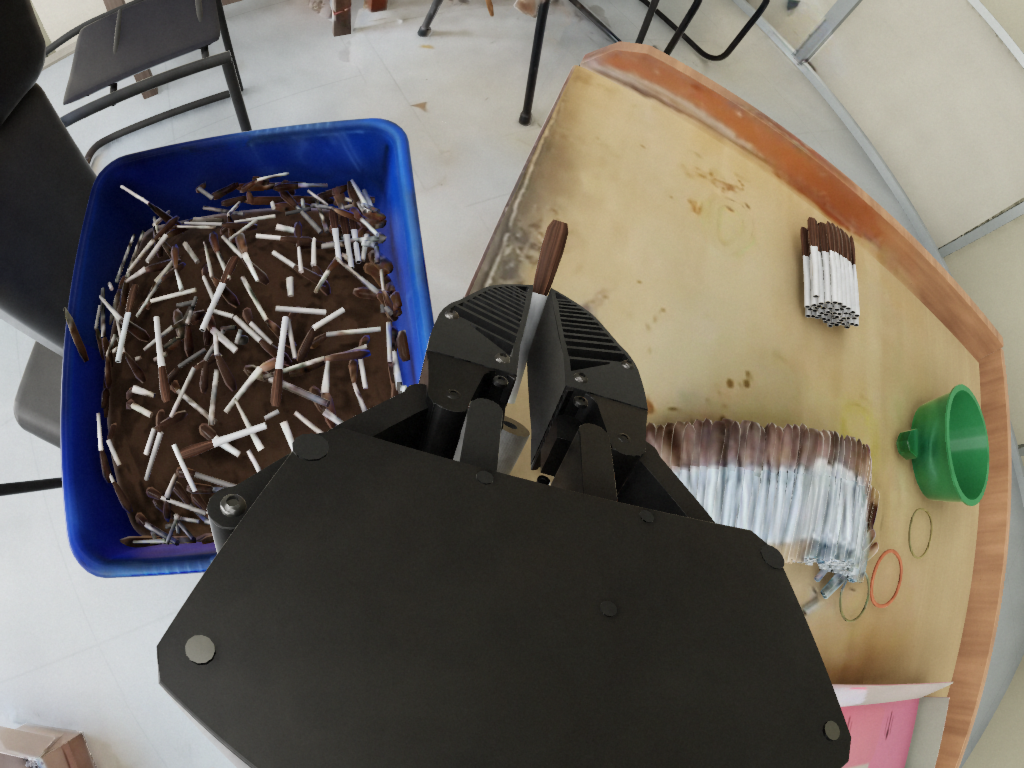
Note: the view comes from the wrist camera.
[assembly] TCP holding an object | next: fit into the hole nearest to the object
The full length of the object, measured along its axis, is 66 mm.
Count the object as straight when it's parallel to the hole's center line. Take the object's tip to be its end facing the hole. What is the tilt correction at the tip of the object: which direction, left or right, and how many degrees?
Left, 10°
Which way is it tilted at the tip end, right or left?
right
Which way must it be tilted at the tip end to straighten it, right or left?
left
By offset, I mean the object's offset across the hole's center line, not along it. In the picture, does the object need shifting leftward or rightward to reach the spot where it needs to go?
It needs shifting rightward.
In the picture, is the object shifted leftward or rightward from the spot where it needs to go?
It's shifted leftward.
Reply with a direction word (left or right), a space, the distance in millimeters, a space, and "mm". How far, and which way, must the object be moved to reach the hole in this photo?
right 4.3 mm
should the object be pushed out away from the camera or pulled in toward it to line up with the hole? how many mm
pushed out away from the camera, 4.0 mm
